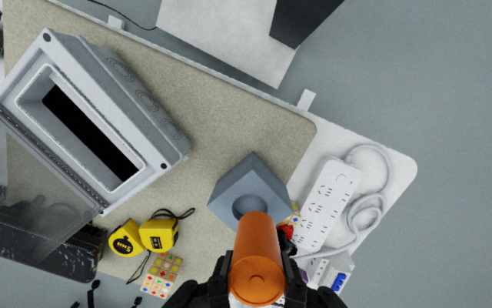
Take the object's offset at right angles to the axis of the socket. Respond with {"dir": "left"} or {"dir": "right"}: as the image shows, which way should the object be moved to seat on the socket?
{"dir": "left"}

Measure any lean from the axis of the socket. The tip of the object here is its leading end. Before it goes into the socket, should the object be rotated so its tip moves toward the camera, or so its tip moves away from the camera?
It should be rotated so its tip moves toward the camera.
